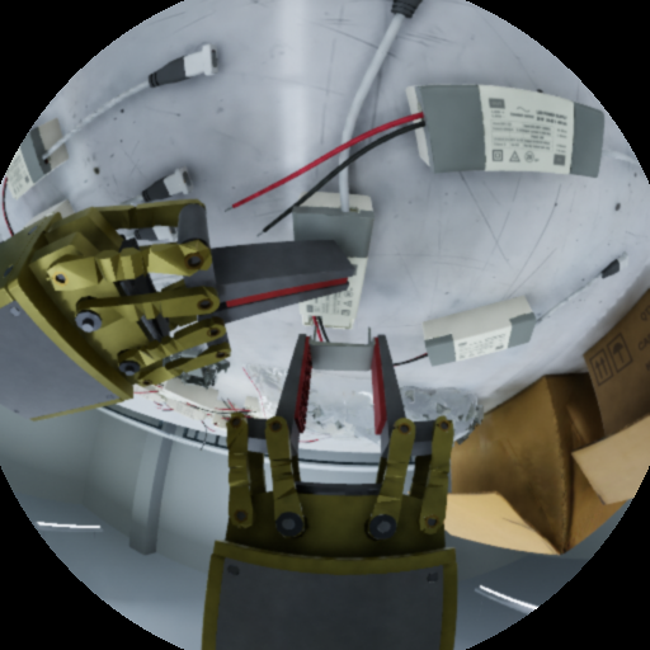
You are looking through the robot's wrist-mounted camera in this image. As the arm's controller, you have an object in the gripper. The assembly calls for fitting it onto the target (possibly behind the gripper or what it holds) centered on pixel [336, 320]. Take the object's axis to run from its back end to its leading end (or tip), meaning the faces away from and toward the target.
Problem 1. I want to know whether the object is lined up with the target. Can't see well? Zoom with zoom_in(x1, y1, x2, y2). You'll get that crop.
zoom_in(290, 280, 420, 410)
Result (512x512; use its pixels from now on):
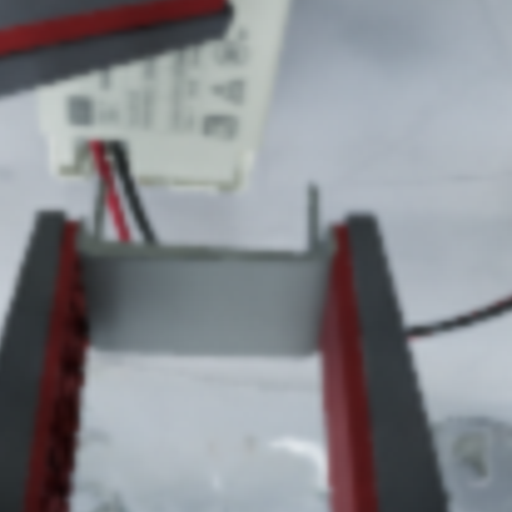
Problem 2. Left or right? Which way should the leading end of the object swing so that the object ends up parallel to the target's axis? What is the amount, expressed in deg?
0°
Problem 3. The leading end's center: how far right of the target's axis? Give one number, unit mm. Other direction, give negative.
4.8
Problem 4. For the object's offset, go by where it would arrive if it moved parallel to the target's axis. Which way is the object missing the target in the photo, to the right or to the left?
It's missing it to the right.
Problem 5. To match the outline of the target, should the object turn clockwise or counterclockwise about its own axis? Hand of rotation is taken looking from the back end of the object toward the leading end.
clockwise
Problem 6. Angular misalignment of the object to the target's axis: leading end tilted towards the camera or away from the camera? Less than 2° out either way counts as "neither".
away
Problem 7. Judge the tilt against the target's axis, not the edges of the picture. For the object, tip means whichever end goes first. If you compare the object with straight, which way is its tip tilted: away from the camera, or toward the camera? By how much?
Away from the camera, 10 degrees
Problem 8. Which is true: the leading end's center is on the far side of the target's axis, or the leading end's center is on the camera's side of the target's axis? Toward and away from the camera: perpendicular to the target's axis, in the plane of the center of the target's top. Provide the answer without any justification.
camera's side
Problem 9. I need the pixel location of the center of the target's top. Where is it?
[183, 159]
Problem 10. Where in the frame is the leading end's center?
[207, 227]
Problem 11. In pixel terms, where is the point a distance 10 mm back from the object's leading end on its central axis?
[205, 272]
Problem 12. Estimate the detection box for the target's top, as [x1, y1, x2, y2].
[128, 133, 242, 184]
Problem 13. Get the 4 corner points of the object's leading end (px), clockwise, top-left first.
[99, 178], [317, 183], [305, 272], [107, 266]
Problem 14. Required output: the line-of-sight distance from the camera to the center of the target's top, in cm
17.5 cm
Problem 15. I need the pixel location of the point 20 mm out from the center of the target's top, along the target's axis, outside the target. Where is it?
[177, 253]
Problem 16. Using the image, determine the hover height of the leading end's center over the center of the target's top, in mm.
16.5
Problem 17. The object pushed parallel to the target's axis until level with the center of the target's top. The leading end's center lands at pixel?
[210, 150]
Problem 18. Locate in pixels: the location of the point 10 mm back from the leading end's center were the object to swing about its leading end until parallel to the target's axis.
[204, 278]
